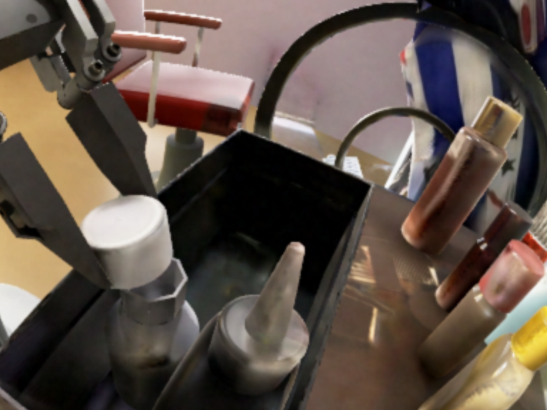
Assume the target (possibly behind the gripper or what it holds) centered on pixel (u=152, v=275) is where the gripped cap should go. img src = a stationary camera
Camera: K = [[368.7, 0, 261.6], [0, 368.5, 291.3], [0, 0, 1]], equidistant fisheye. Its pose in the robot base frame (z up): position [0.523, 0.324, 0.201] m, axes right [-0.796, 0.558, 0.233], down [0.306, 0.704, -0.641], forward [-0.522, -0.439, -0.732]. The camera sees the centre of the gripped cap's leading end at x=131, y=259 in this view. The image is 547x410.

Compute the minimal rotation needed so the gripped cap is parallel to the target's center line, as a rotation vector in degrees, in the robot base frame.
[-8, -11, 0]
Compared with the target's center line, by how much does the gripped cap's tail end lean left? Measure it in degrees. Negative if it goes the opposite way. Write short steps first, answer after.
Leading end at x=131, y=259
10 mm back along its center line: x=125, y=239
If it were straight, that would be at x=131, y=239
The difference has a component of 6.1 px left
At about 2.71 px/mm, that's 6.1 / 2.71 = 2.3 mm
Its tail end leans asin(2.3 / 10) = 13° that way, so its leading end points right
So: 13
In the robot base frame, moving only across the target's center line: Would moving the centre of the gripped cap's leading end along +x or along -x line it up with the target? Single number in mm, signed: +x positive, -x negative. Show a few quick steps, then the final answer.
Move right ≈ 8.0 mm, along [-0.93, 0.38, 0.00]
Move farther from the camera ≈ -2.7 mm, along [-0.38, -0.93, 0.00]
x: 8.0 × -0.93 + -2.7 × -0.38 = -6.4 mm
So: -6.4
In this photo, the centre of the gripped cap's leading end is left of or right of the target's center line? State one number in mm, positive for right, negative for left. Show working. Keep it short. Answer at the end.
Leading end at x=131, y=259, target at x=152, y=275
Gap along the axis ≈ 6.3 mm
Pushed straight on, it lands at x=132, y=270
Its miss has a component of 20.3 px left
Scale that way ≈ 2.52 px/mm
Offset = 20.3 / 2.52 = 8.1 mm
So: -8.1
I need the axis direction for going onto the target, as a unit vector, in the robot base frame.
[0.00, 0.00, -1.00]
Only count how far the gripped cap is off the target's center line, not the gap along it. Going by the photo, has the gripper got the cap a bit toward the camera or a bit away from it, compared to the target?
A bit away from the camera, 2.7 mm.
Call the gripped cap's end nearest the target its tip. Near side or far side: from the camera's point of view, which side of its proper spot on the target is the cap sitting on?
Far side
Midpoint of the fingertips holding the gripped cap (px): x=139, y=255
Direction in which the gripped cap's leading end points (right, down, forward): [0.00, 0.66, 0.75]
